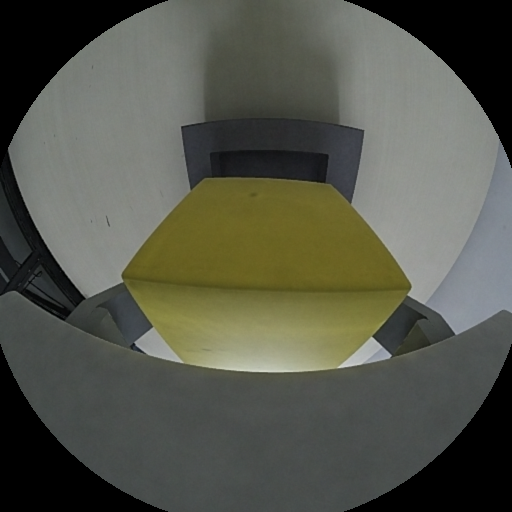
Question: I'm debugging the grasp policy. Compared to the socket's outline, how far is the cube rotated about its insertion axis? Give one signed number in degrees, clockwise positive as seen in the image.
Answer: 2°
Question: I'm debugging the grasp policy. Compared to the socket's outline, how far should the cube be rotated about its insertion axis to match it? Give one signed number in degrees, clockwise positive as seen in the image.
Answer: -2°
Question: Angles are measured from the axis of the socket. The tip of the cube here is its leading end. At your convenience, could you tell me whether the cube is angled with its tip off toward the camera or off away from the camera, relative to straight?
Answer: Away
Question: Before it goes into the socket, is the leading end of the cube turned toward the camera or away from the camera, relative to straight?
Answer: away
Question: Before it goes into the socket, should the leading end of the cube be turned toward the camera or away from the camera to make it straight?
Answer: toward
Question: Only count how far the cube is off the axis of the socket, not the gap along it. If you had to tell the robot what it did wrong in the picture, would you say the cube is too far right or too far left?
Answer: I'd say it's too far left.
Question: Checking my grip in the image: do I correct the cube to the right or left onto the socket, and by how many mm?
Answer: Right, 2 mm
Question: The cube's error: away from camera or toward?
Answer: Away from the camera.
